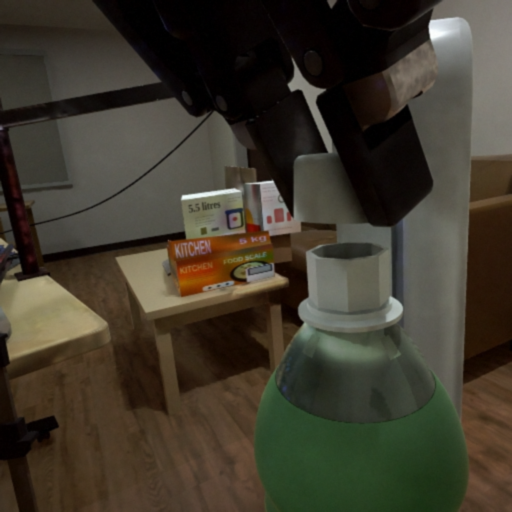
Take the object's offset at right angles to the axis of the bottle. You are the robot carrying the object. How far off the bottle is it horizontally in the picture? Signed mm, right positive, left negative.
-0.9 mm
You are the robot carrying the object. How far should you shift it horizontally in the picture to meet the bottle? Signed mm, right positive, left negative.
+0.9 mm
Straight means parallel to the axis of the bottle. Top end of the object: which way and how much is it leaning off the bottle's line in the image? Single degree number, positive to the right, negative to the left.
3°
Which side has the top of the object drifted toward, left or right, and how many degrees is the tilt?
Right, 3°
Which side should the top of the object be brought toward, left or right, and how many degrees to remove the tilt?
Left, 3°
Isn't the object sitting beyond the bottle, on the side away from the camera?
Yes
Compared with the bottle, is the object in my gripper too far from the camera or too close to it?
It's too far from the camera.
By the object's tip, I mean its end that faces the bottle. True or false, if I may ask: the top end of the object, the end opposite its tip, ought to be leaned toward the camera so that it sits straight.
True
